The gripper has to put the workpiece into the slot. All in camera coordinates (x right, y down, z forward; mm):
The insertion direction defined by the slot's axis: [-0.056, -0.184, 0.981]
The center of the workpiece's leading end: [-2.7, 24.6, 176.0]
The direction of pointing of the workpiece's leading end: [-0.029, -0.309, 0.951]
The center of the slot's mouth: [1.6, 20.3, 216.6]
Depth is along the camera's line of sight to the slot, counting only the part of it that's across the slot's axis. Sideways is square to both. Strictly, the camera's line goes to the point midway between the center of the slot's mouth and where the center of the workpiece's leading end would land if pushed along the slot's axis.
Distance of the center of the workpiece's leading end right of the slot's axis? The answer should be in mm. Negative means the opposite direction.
-5.9

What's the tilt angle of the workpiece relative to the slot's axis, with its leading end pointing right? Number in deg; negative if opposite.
3

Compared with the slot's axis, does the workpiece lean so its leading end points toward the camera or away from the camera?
toward

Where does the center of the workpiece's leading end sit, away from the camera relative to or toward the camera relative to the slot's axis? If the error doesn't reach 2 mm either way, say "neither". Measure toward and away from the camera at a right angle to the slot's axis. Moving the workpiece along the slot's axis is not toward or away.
toward
